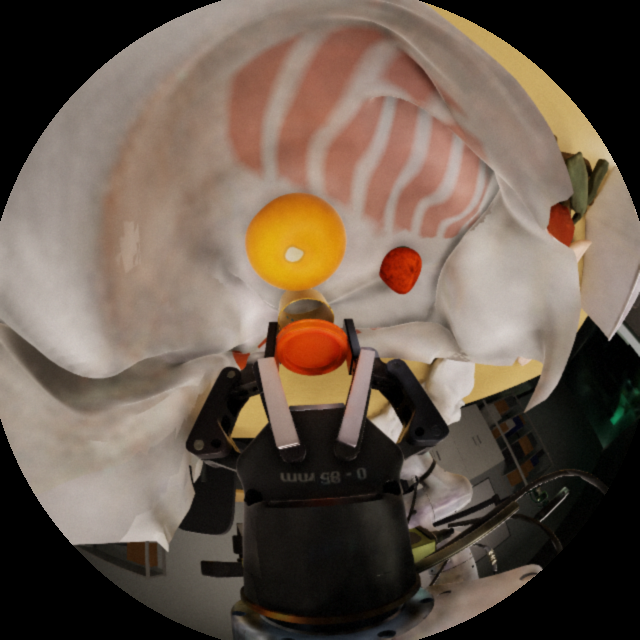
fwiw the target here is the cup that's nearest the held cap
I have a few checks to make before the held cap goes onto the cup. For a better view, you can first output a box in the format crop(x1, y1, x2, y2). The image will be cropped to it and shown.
crop(250, 260, 380, 390)
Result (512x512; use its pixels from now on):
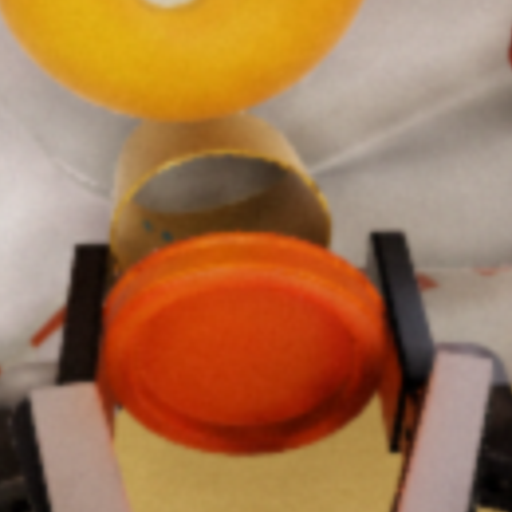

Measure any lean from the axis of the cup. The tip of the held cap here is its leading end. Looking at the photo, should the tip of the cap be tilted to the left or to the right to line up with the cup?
To the left.

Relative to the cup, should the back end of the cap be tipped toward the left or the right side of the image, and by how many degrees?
Toward the right side, 7 degrees

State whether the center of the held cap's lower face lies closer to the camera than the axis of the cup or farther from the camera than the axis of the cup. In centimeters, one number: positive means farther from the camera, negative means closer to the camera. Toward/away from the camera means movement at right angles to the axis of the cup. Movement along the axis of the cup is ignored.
0.06

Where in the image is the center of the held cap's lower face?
(244, 340)

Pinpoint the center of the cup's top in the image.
(223, 241)

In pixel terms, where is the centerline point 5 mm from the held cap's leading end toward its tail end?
(245, 360)

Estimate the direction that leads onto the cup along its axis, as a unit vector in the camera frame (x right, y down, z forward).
[-0.16, -0.62, 0.77]

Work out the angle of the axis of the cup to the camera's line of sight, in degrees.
40

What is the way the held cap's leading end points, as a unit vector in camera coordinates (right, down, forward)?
[-0.04, -0.62, 0.79]

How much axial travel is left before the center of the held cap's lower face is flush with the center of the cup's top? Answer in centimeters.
2.81 cm

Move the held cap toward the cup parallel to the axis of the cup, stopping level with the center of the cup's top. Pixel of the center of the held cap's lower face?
(226, 243)
